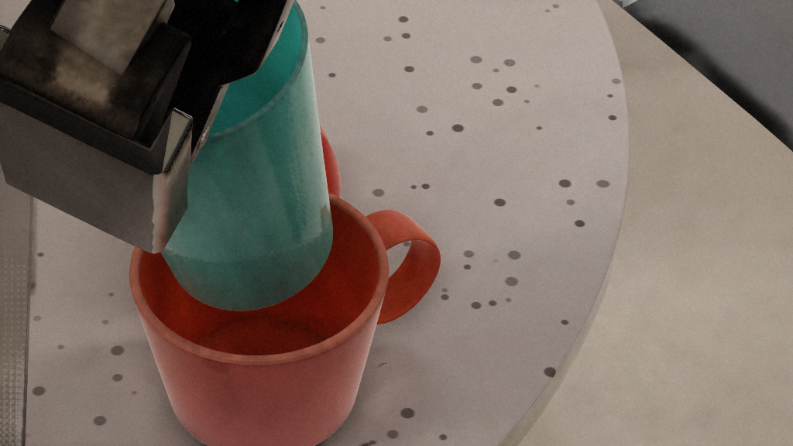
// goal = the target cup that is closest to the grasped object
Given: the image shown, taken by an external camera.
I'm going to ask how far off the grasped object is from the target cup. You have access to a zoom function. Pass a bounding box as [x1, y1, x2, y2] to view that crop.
[80, 16, 510, 446]
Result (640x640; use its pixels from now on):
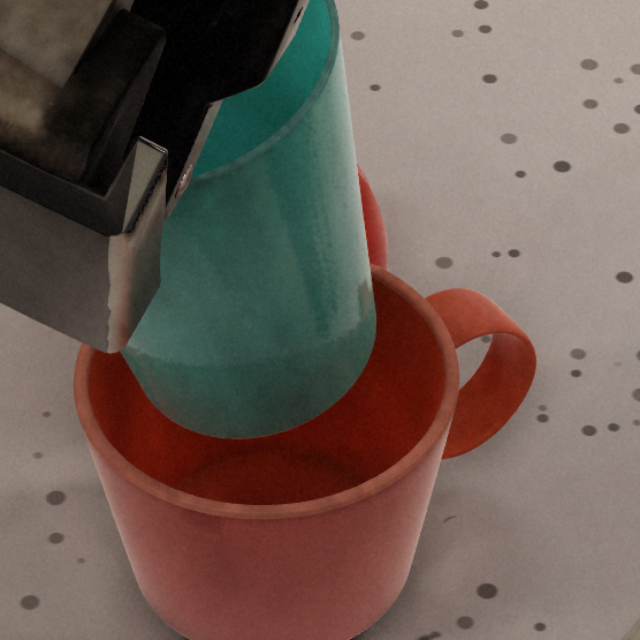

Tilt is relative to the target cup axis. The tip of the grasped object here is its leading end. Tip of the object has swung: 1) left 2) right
2

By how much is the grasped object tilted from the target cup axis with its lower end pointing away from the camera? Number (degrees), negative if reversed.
8

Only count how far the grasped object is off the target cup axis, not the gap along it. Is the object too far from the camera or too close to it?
Too far from the camera, by 2.4 mm.
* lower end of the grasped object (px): [256, 341]
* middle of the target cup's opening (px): [266, 370]
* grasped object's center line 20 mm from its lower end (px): [228, 259]
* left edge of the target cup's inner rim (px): [86, 377]
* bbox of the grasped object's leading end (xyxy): [136, 245, 378, 442]
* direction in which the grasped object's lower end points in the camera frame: [0.14, 0.60, 0.79]
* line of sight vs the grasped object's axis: 39 deg
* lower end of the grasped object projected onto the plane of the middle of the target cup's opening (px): [257, 360]
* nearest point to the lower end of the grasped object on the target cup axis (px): [266, 352]
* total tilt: 13 deg
